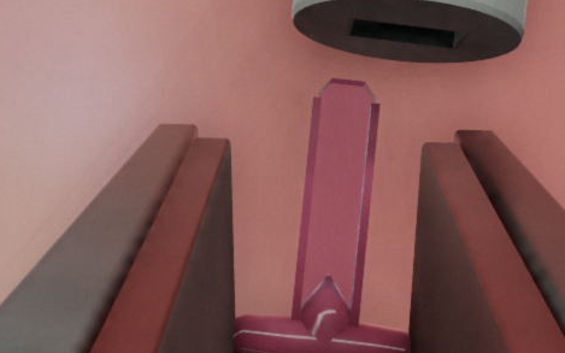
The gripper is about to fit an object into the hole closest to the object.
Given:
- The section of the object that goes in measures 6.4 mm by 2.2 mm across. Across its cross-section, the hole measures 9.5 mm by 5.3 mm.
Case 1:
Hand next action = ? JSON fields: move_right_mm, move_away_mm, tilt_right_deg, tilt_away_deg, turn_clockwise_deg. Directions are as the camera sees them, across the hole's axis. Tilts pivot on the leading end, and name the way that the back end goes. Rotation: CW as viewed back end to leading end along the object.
{"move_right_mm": 4.8, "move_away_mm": -7.4, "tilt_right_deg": -1, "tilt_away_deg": 2, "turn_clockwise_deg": 2}
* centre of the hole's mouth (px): [405, 34]
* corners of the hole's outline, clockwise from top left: [354, 19], [465, 33], [452, 48], [349, 35]
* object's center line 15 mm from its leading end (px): [332, 236]
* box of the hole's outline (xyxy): [349, 19, 465, 48]
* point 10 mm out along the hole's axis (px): [393, 147]
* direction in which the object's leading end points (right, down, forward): [0.10, -0.99, 0.04]
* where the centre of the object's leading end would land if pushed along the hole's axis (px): [351, 50]
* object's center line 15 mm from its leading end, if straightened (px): [331, 236]
